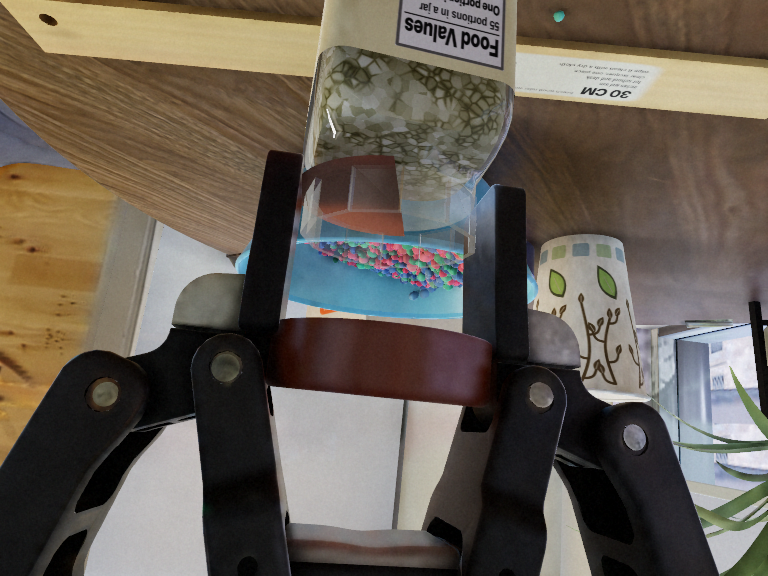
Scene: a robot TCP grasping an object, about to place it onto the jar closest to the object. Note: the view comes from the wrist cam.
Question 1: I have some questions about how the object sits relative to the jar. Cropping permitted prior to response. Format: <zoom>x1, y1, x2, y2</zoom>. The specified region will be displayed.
<zoom>190, 50, 600, 460</zoom>
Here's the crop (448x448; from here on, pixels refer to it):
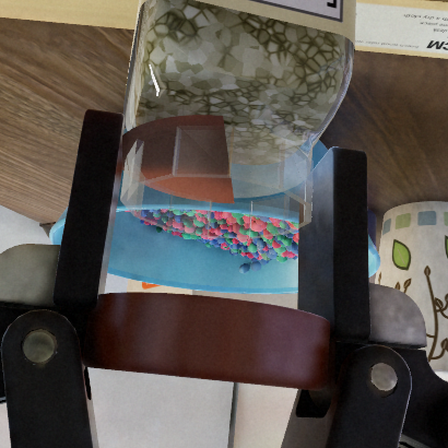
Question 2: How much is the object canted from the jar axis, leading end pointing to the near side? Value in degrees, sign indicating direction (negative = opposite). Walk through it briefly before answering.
If it were straight, the object would be seen about 81° from end-on
It's seen about 83° from end-on
Its rear end leans 83 - 81 = 2° to the far side, so its leading end points to the near side
=> 2
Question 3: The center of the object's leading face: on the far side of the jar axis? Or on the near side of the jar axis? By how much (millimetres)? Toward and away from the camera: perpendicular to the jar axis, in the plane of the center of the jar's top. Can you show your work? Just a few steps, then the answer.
Leading end at (208, 312), jar at (217, 211)
Gap along the axis ≈ 21.3 mm
Pushed straight on, it lands at (218, 205)
Its miss has a component of 5.6 px to the near side
Scale that way ≈ 1.66 px/mm
Offset = 5.6 / 1.66 = 3.4 mm
=> 3.4 mm to the near side
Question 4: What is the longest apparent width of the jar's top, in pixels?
191
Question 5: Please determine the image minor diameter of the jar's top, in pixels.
64
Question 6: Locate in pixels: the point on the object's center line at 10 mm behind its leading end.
(203, 366)
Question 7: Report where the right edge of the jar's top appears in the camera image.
(312, 219)
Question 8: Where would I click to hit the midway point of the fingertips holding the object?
(221, 142)
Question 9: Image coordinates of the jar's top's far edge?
(215, 237)
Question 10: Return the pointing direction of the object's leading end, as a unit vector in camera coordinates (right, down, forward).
[0.09, -0.97, 0.21]
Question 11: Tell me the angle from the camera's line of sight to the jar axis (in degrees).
71
